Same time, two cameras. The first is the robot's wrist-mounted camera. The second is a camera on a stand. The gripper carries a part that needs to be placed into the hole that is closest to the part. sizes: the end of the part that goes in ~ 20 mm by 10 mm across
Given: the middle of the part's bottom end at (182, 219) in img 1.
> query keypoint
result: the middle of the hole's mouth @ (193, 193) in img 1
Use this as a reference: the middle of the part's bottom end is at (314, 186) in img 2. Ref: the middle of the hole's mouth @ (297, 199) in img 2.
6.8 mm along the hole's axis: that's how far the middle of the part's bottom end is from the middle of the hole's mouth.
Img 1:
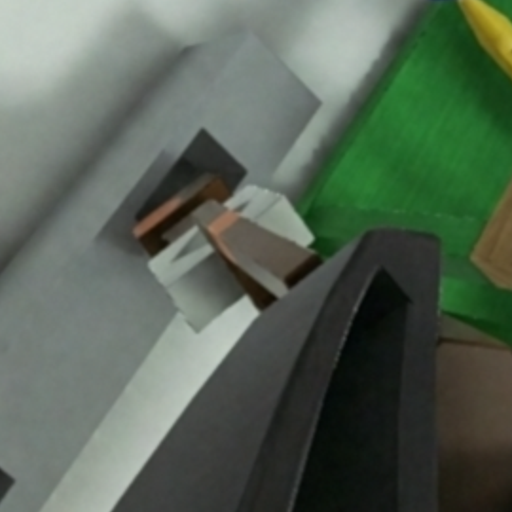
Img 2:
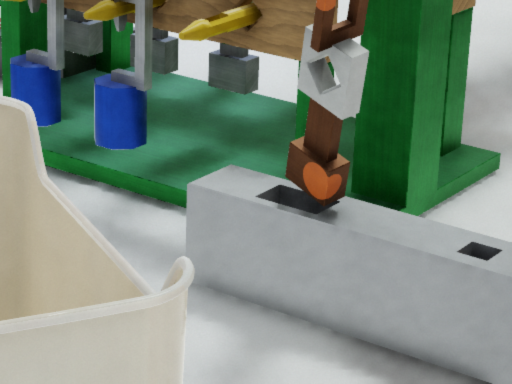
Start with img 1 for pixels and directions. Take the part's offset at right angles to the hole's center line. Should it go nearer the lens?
No

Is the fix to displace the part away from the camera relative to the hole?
Yes

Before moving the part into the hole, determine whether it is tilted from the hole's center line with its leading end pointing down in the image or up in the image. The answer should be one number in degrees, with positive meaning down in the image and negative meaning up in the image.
-4

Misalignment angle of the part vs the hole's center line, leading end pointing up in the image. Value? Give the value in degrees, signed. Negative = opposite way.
4

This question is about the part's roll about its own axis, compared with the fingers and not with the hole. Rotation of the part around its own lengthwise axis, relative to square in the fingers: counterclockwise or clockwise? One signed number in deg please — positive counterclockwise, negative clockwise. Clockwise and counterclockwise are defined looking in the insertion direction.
-13

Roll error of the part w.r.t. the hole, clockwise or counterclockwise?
clockwise

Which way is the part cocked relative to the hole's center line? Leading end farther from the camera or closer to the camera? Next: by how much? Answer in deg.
farther, 17°

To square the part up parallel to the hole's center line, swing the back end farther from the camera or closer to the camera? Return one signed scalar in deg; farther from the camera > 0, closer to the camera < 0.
17
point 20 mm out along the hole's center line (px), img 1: (236, 197)
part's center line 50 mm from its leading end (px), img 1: (227, 253)
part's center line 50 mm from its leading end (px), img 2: (333, 64)
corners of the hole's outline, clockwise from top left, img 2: (254, 196), (279, 184), (340, 201), (316, 214)
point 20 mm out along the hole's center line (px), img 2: (300, 144)
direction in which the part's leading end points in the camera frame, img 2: [-0.10, 0.78, 0.62]
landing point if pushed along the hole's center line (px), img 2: (313, 205)
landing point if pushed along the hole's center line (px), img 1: (169, 217)
